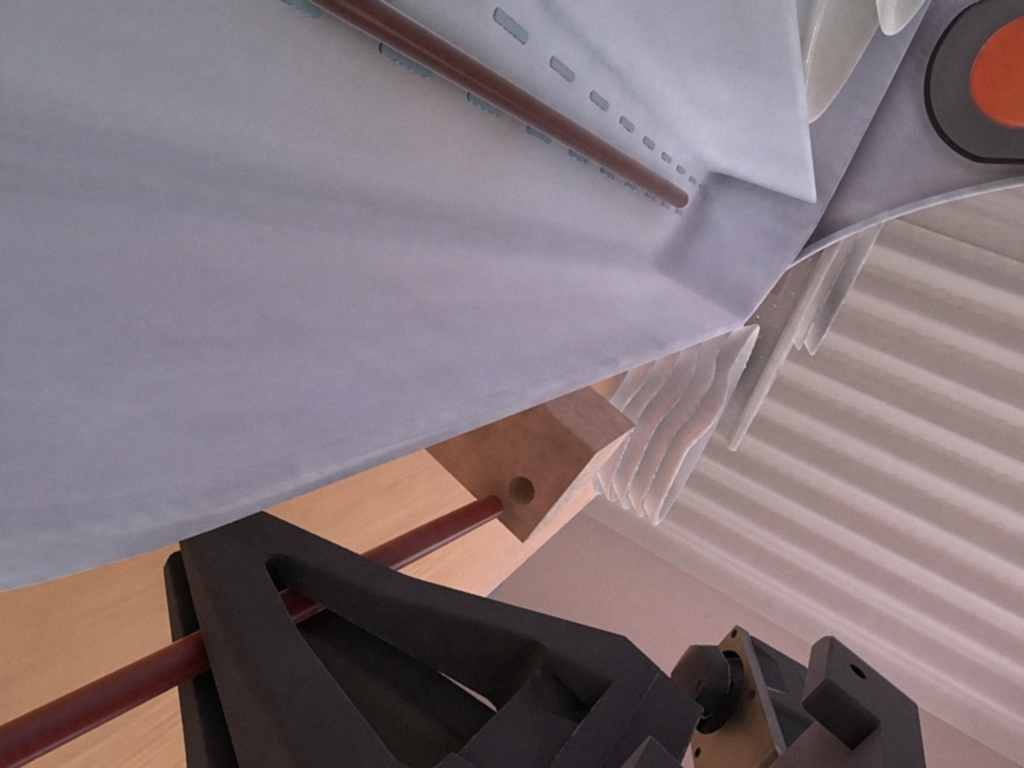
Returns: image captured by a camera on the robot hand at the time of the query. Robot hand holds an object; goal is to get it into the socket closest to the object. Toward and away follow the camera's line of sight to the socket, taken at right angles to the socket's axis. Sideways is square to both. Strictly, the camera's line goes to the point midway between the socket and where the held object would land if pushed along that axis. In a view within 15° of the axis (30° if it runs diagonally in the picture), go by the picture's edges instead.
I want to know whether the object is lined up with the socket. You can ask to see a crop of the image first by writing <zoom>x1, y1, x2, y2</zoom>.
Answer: <zoom>400, 390, 550, 540</zoom>
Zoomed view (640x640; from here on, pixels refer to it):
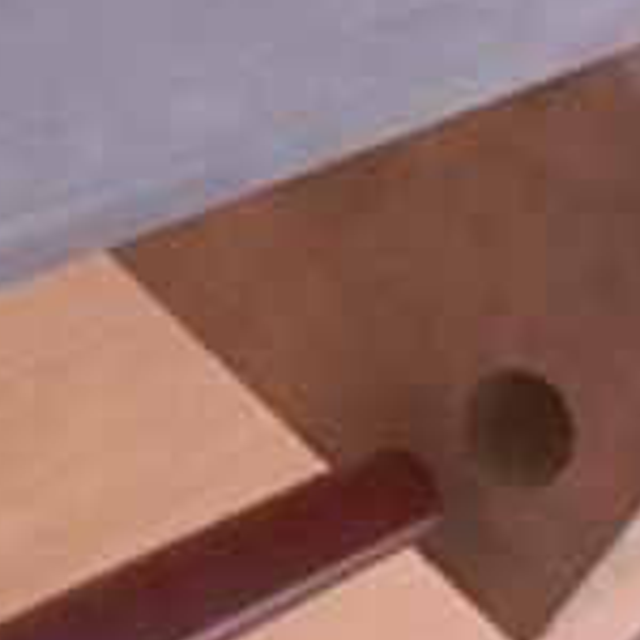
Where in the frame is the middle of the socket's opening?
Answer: (518, 429)
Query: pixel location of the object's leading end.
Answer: (395, 495)
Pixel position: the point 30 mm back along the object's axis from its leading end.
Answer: (132, 625)
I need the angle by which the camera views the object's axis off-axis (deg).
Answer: 32.3°
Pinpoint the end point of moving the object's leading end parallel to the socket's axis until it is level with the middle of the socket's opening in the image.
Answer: (412, 484)
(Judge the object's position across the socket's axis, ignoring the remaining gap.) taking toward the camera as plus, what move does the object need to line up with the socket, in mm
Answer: +8.9 mm
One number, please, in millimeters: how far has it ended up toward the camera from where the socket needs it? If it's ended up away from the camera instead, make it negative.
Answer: -8.9 mm
